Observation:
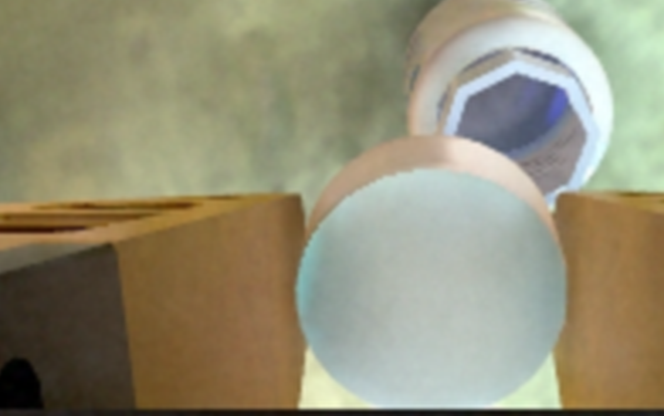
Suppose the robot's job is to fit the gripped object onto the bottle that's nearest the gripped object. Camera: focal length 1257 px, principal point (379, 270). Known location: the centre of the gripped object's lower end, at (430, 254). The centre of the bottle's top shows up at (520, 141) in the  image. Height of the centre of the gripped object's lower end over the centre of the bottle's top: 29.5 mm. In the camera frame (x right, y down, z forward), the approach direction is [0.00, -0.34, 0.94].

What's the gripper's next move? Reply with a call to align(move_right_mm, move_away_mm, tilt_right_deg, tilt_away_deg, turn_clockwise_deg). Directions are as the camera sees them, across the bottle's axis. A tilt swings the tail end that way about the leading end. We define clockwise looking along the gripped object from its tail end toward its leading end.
align(12.1, -0.3, 2, -1, 0)
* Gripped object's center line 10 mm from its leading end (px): (431, 296)
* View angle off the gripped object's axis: 21°
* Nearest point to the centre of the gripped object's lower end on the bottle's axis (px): (553, 218)
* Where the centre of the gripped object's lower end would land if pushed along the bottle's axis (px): (420, 171)
